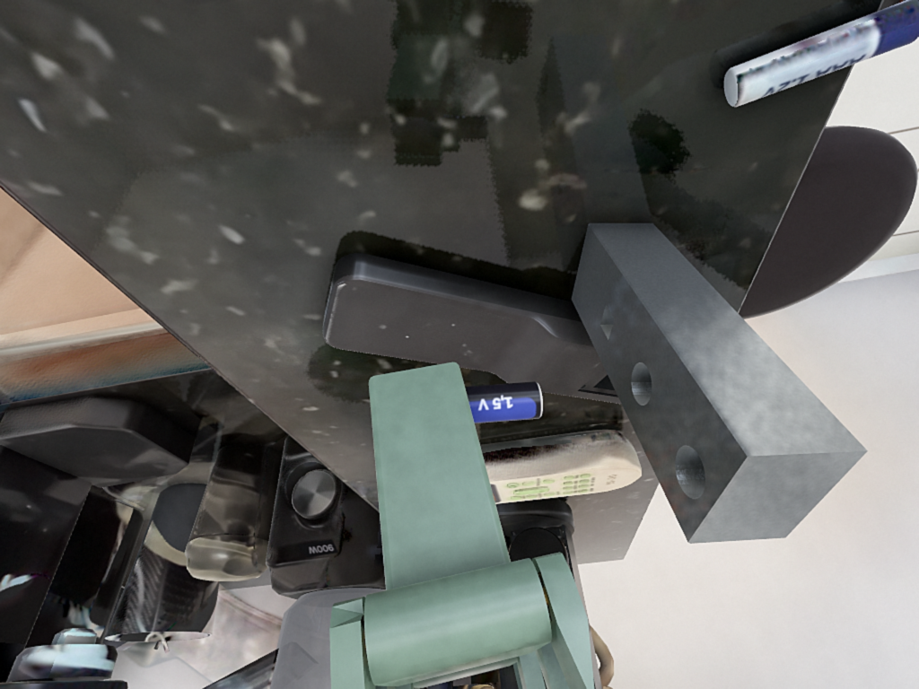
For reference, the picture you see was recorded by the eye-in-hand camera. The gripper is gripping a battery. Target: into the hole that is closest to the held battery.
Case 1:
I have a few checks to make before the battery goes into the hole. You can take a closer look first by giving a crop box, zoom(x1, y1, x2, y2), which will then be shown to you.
zoom(410, 290, 710, 590)
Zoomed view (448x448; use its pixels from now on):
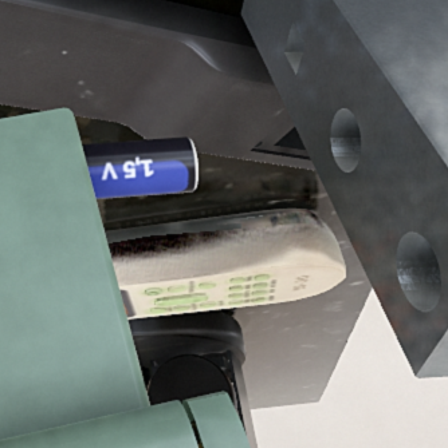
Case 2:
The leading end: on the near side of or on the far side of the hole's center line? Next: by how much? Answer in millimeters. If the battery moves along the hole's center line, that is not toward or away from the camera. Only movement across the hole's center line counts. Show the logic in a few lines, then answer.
Leading end at (193, 163), hole at (345, 140)
Gap along the axis ≈ 30.3 mm
Pushed straight in, it lands at (350, 158)
Its miss has a component of 4.0 px to the near side
Scale that way ≈ 2.48 px/mm
Offset = 4.0 / 2.48 = 1.6 mm
Answer: Near side, 1.6 mm
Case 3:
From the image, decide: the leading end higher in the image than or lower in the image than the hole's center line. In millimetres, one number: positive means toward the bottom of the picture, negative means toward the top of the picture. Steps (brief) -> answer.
Leading end at (193, 163), hole at (345, 140)
Gap along the axis ≈ 30.3 mm
Pushed straight in, it lands at (350, 158)
Its miss has a component of 18.9 px toward the bottom of the picture
Scale that way ≈ 5.24 px/mm
Offset = 18.9 / 5.24 = 3.6 mm
Answer: +3.6
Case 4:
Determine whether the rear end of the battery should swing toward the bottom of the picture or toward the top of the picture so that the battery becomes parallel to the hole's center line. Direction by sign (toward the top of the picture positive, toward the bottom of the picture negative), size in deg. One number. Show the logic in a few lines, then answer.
Leading end at (193, 163)
10 mm back along its center line: (140, 167)
If it were straight, that would be at (140, 165)
The difference has a component of 2.2 px toward the bottom of the picture
At about 5.42 px/mm, that's 2.2 / 5.42 = 0.4 mm
Its rear end leans asin(0.4 / 10) = 2° that way, so its leading end points toward the top of the picture
Answer: +2
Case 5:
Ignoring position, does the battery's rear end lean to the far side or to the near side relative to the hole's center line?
Far side
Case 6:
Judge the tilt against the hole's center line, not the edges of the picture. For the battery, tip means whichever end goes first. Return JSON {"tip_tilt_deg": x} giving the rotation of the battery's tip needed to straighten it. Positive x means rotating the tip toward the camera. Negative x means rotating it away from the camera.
{"tip_tilt_deg": -3}
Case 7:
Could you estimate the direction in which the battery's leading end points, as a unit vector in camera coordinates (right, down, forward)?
[1.00, -0.07, 0.04]
